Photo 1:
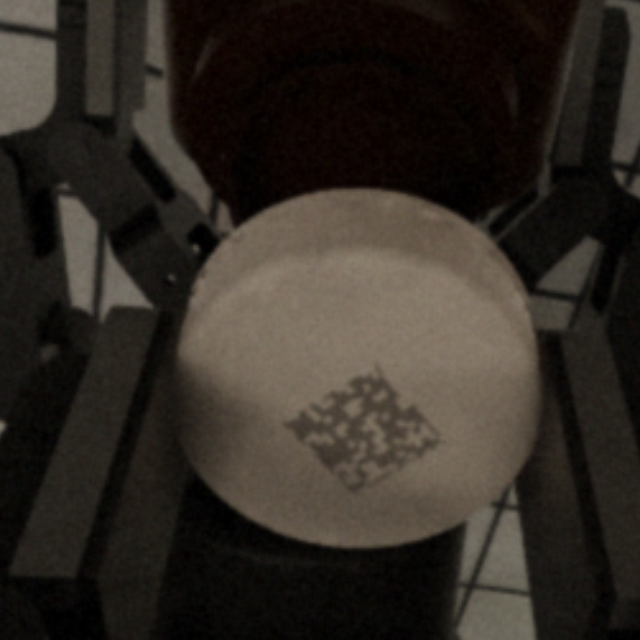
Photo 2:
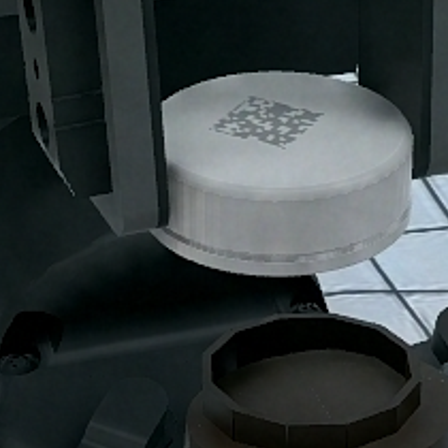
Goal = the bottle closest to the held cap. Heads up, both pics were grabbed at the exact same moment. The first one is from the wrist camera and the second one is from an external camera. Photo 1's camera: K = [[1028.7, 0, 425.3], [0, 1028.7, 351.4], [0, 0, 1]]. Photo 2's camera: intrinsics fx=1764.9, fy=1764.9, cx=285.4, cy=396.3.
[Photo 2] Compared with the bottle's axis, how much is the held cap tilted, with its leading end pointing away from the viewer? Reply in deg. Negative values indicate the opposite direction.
4

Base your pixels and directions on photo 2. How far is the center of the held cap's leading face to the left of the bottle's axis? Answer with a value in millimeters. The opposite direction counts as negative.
4.8

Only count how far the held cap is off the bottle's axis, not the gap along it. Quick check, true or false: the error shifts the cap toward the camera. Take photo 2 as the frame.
False
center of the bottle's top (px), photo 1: [352, 188]
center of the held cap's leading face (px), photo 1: [361, 347]
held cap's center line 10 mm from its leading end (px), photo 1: [358, 400]
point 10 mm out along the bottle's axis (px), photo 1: [348, 229]
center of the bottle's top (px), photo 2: [310, 365]
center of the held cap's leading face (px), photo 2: [277, 207]
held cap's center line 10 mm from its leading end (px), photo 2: [277, 144]
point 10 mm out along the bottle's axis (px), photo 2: [310, 306]
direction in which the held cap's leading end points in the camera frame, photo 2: [-0.01, 0.81, 0.58]
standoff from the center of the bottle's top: 23.3 mm
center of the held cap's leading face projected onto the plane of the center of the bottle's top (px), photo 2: [278, 346]
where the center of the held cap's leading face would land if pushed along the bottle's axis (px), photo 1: [369, 238]

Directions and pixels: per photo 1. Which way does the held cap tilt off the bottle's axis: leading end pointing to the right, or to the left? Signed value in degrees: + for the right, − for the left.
-1

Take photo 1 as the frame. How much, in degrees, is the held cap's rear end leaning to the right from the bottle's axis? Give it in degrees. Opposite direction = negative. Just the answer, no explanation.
1
